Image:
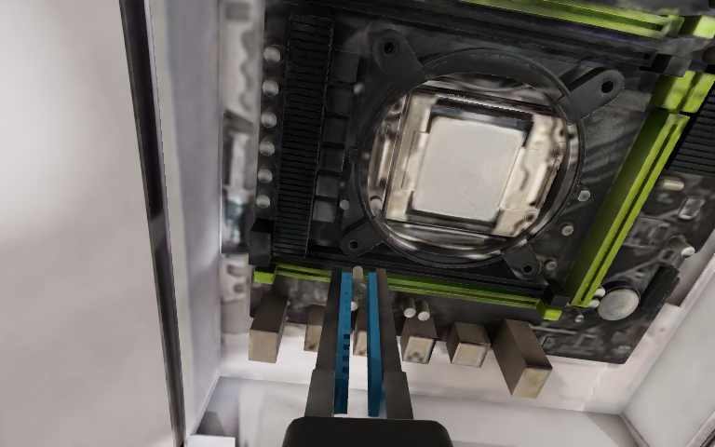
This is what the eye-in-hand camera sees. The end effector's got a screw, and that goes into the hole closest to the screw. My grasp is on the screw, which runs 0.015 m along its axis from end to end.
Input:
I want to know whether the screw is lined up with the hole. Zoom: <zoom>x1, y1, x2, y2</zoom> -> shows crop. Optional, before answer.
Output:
<zoom>310, 200, 410, 300</zoom>
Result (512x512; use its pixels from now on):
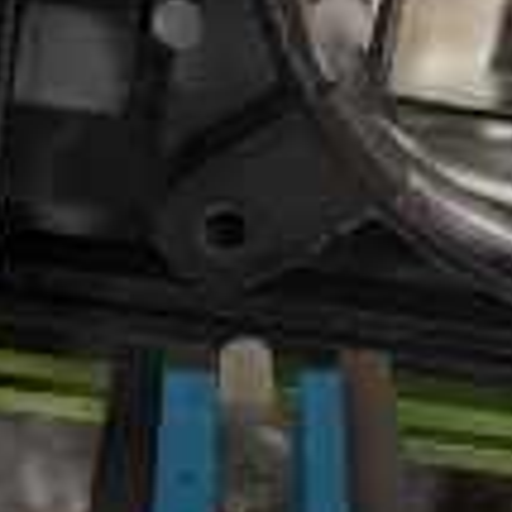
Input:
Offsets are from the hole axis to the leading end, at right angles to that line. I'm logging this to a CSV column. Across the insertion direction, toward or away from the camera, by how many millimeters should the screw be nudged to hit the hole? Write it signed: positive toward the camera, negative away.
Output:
6
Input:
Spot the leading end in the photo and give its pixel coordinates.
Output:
(246, 355)
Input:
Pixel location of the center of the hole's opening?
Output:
(225, 231)
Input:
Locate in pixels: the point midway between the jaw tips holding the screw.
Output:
(247, 443)
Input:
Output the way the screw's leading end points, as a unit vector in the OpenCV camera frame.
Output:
[-0.01, -0.46, 0.89]
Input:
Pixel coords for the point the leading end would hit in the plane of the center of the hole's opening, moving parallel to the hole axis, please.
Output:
(246, 289)
